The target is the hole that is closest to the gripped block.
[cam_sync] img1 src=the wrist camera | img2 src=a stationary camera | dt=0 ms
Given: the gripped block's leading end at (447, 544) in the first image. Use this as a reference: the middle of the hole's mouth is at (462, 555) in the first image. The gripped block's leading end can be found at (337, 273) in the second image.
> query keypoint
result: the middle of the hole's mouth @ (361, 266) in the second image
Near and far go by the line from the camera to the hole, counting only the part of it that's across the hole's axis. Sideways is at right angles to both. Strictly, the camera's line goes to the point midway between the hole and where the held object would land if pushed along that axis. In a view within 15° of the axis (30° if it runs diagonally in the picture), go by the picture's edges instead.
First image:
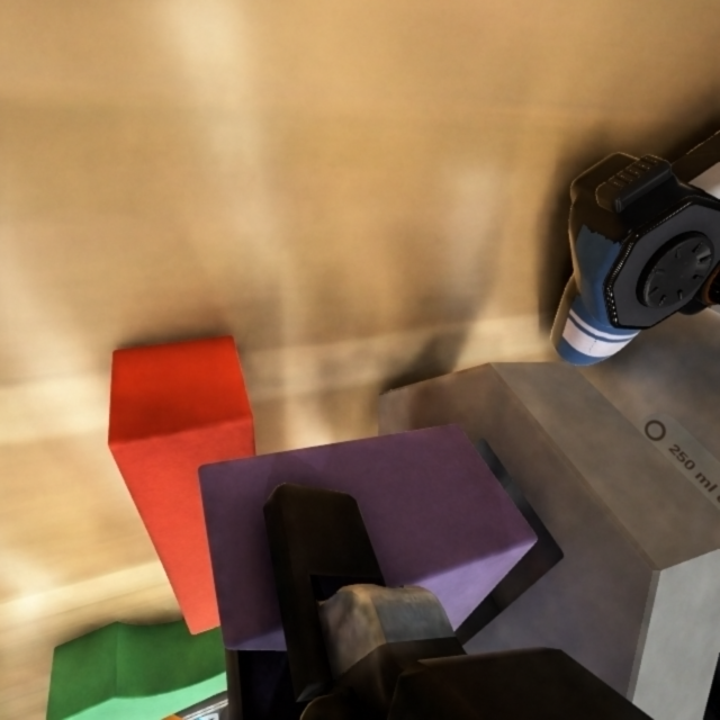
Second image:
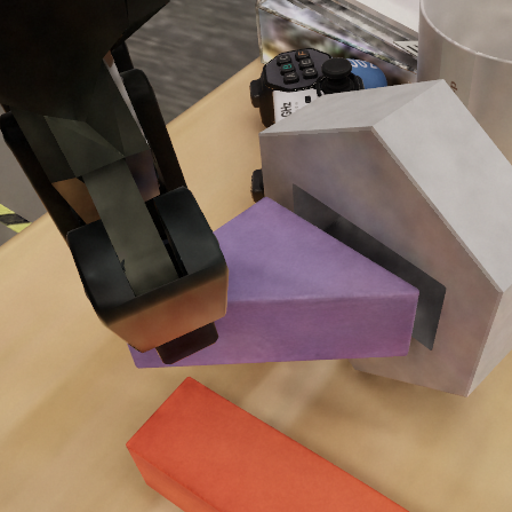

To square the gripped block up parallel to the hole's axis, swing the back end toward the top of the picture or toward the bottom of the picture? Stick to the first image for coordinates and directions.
up
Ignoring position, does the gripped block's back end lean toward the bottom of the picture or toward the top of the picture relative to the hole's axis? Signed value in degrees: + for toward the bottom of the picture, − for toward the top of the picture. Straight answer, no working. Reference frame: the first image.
3
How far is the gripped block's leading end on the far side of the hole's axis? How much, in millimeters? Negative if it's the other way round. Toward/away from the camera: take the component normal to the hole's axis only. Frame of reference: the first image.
-4.5
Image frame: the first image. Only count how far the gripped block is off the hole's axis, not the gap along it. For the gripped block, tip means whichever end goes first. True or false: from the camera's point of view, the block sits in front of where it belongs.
True
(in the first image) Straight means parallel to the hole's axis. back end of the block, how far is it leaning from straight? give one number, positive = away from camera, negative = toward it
+3°
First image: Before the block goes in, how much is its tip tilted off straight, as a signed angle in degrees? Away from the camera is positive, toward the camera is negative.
-3°
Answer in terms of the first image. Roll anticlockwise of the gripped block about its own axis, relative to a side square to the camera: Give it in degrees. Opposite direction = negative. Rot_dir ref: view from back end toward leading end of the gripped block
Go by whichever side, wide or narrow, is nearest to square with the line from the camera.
20
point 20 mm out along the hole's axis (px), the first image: (412, 568)
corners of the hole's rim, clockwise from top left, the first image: (482, 435), (565, 556), (445, 662), (400, 555)
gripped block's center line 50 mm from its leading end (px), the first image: (298, 589)
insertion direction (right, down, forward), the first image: [0.90, -0.01, 0.45]
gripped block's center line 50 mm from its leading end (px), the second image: (245, 352)
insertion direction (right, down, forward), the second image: [0.70, -0.55, 0.46]
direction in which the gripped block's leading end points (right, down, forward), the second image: [0.65, -0.56, 0.51]
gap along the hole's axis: 7.7 mm
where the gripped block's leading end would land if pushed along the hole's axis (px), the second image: (350, 262)
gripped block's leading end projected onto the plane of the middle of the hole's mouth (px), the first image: (466, 539)
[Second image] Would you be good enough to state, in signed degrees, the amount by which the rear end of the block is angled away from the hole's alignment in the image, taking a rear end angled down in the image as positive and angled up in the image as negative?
+2°
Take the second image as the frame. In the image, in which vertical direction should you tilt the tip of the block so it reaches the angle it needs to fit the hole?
Down
